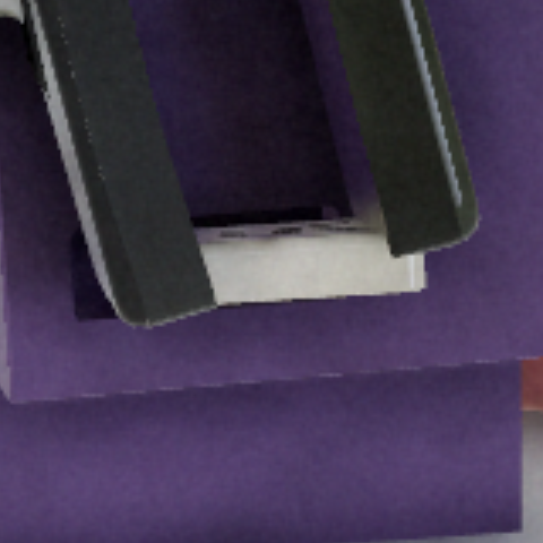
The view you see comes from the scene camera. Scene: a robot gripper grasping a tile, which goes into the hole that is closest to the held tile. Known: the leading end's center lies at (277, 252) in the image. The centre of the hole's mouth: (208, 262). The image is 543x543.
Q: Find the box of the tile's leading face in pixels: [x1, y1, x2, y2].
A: [156, 215, 398, 289]
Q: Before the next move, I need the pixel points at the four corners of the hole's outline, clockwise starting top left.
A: (68, 227), (341, 203), (347, 298), (74, 321)
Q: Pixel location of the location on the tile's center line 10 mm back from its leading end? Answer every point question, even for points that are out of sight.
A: (290, 260)
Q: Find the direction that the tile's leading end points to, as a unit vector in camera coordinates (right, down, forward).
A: [0.00, -0.09, 1.00]
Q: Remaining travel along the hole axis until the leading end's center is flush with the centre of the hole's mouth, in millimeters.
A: Unclear from nearly end-on: about 0 to 23 mm. A side view would help.
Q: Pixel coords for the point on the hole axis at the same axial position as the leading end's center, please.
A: (212, 266)
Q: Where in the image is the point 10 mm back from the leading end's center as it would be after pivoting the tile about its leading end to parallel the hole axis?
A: (294, 266)
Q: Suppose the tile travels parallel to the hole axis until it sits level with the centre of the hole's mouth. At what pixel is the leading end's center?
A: (273, 248)
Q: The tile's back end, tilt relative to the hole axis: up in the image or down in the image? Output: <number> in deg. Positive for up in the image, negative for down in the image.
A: +3
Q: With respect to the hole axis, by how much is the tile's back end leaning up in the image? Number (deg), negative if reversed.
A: +3
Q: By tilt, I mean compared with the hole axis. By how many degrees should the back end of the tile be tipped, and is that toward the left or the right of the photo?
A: 2°, toward the right.
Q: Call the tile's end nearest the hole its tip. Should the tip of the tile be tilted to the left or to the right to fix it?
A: The tip should be tilted to the left.
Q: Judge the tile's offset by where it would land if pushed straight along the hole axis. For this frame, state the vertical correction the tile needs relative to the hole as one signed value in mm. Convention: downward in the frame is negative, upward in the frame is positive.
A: -1.1 mm
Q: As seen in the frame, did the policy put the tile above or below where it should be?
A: Above
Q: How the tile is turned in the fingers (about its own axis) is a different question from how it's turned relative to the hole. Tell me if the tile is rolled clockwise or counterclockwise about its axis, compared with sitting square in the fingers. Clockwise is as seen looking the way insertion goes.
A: clockwise
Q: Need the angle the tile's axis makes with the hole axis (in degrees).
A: 4
